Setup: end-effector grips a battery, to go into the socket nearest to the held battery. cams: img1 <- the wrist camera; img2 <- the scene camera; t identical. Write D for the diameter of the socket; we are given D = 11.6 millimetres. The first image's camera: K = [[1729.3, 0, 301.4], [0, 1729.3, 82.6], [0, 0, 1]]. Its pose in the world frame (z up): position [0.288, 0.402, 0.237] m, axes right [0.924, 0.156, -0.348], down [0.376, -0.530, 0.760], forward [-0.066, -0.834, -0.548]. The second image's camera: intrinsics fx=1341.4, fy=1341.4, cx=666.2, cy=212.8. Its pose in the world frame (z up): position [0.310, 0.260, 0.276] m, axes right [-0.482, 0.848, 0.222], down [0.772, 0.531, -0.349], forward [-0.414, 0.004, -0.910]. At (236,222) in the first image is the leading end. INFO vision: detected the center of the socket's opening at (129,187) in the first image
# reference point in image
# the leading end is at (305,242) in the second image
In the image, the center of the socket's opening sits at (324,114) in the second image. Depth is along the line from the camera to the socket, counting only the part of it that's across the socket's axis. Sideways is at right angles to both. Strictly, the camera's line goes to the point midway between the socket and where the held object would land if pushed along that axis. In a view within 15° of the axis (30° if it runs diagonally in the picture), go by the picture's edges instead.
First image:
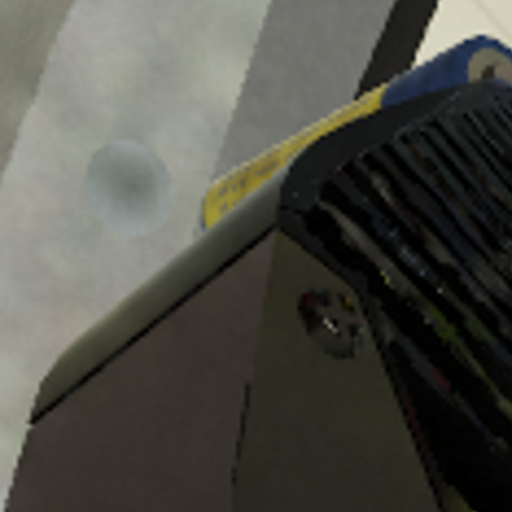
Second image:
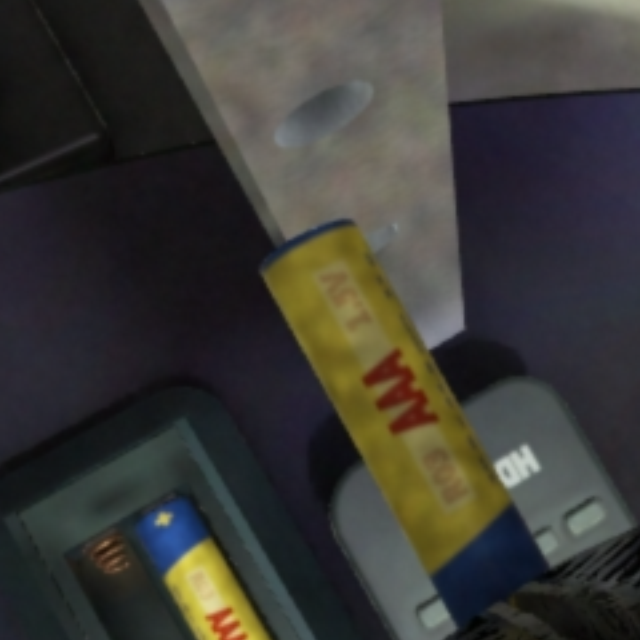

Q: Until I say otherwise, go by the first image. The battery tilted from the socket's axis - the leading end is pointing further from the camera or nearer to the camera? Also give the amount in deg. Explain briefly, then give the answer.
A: Leading end at (236,222)
30 mm back along its center line: (407,131)
If it were straight, that would be at (394,146)
The difference has a component of 18.8 px further from the camera
At about 7.71 px/mm, that's 18.8 / 7.71 = 2.4 mm
Its rear end leans asin(2.4 / 30) = 5° that way, so its leading end points nearer to the camera
Answer: Nearer, 5°
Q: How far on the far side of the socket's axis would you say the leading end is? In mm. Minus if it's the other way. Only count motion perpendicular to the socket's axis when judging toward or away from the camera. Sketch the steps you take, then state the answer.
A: The first image: leading end at (236,222), socket at (129,187)
The second image: leading end at (305,242), socket at (324,114)
Let g be the gap along the axis, d the offset away from the first image's camera, and s the offset downward in the first image
s ≈ 9.0 mm
In the first image it looks 8.3 mm out along the axis: 0.53 g + 0.84 d - 0.04 s = 8.3
In the second image it looks 9.8 mm out along the axis: 0.93 g + 0.26 d - 0.25 s = 9.8
Solving: g = 12.2 mm, d = 2.6 mm
Answer: 2.6
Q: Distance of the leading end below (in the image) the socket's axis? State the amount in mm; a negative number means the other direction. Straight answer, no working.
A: 9.0
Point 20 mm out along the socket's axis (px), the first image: (217,138)
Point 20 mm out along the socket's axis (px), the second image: (423,271)
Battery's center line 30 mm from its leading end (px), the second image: (454,508)
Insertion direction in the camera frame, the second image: [-0.55, -0.82, 0.18]
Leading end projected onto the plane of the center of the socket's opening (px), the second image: (244,142)
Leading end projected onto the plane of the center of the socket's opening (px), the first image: (181,248)
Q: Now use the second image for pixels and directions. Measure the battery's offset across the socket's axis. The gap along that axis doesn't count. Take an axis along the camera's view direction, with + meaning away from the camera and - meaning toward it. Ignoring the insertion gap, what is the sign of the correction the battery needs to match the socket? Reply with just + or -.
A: +
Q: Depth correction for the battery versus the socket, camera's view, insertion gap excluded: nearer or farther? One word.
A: farther
